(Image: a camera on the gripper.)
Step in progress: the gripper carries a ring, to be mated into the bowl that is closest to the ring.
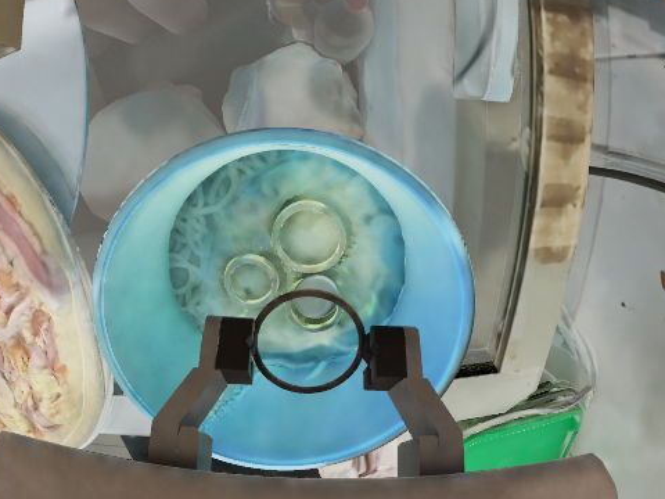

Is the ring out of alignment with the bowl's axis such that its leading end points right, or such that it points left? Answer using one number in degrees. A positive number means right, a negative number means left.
0
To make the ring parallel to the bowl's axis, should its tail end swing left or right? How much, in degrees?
0°
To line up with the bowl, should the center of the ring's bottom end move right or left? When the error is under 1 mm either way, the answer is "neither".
left
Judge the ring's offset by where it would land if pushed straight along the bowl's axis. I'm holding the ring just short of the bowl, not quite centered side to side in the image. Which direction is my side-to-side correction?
Leftward.
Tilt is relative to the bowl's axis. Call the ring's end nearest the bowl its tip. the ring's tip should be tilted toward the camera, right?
yes
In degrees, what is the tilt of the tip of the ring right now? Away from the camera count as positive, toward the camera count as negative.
+7°
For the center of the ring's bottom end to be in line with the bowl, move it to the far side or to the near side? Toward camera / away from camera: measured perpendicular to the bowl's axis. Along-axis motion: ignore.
far side
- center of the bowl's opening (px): [279, 344]
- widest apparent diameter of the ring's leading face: 114 px
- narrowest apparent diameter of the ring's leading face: 102 px
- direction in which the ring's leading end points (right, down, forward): [-0.04, -0.34, 0.94]
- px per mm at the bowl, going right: 2.5
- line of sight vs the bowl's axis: 33°
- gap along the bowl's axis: 21.3 mm
